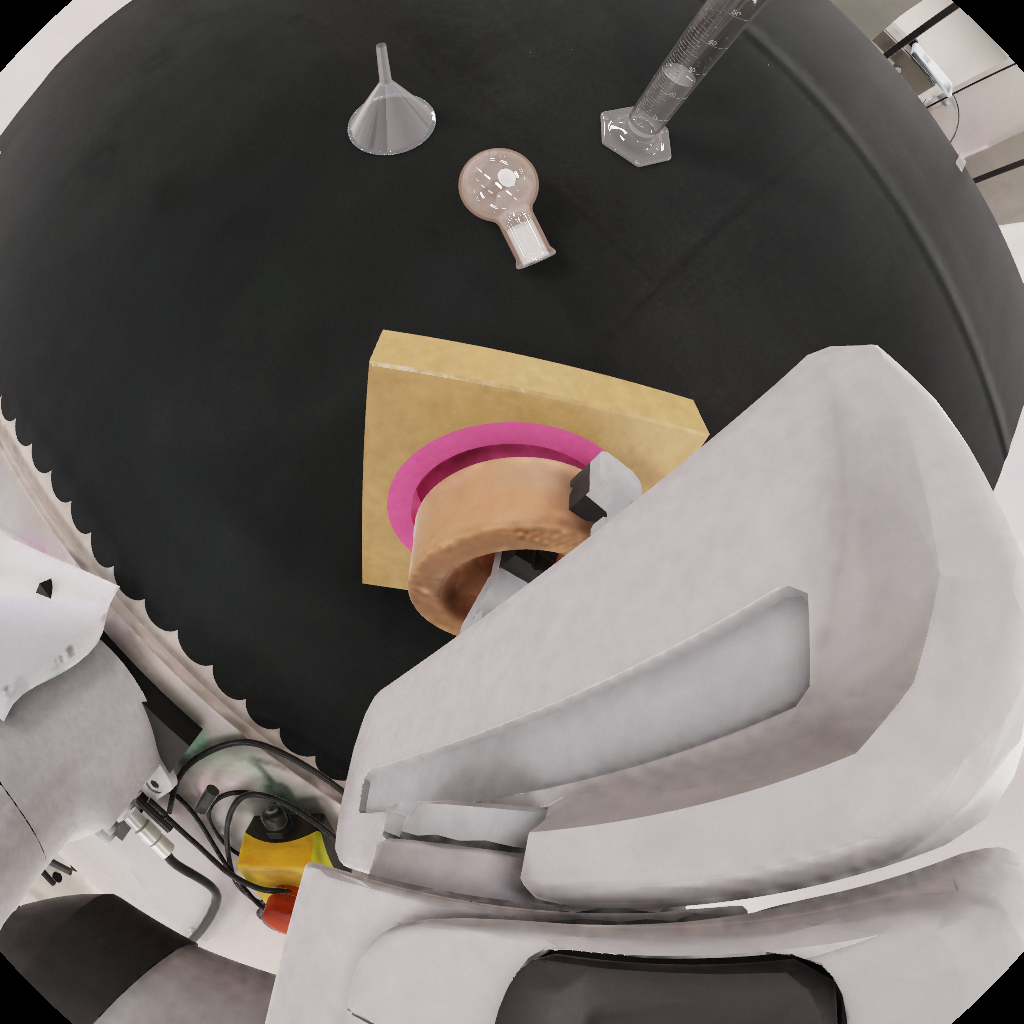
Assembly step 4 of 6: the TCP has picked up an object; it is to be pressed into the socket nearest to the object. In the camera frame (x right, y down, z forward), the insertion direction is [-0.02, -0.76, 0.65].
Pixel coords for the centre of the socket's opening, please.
(510, 518)
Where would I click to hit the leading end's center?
(518, 532)
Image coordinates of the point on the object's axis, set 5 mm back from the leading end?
(519, 542)
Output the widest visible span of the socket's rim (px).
198
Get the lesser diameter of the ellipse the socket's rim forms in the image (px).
129
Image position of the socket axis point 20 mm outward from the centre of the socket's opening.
(510, 557)
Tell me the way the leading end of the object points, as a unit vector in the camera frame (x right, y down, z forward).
[-0.02, -0.75, 0.66]
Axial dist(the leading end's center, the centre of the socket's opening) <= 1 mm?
no
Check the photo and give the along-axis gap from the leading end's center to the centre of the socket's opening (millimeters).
16.7
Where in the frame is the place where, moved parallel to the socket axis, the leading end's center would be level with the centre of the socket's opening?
(517, 499)
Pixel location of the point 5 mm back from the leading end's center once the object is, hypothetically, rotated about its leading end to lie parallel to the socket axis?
(519, 542)
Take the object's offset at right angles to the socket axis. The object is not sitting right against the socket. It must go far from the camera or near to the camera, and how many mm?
Far from the camera, by 12.0 mm.
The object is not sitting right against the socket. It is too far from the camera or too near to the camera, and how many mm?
Too near to the camera, by 12.0 mm.
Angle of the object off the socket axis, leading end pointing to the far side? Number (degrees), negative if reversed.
1
